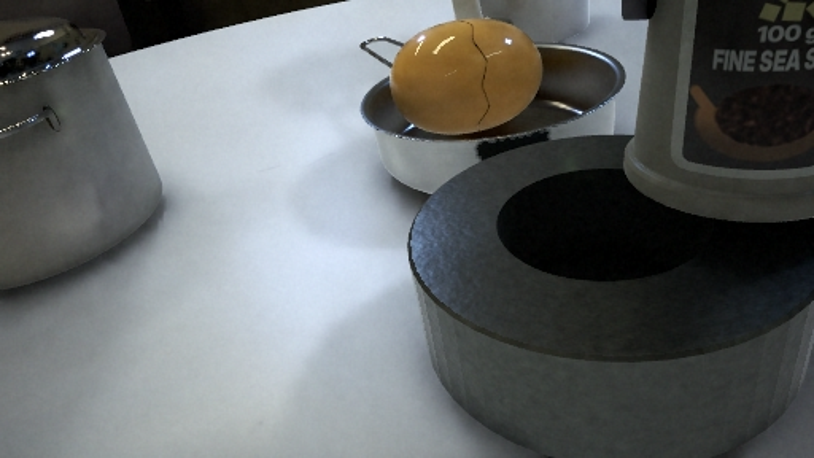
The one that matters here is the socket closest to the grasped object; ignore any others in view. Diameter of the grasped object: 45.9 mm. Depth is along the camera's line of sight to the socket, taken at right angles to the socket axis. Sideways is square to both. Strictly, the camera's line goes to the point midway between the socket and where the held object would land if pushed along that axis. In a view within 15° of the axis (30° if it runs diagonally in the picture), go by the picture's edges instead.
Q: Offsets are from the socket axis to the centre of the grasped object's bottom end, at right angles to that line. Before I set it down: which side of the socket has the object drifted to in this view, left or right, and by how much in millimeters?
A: Right, 27.1 millimeters
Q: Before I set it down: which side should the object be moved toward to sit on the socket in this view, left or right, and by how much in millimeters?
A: Left, 27.1 millimeters
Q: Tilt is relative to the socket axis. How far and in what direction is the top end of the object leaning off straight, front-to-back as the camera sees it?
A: 3.6° away from the camera
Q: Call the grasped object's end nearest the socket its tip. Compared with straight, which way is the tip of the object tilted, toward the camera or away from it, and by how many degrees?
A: Toward the camera, 3.6°
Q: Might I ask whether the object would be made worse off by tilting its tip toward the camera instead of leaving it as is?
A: Yes
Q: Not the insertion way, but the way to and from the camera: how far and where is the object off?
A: 11.8 mm too far from the camera
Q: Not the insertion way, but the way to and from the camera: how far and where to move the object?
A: 11.8 mm closer to the camera
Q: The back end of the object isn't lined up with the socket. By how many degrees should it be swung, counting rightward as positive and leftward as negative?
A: -1.7°
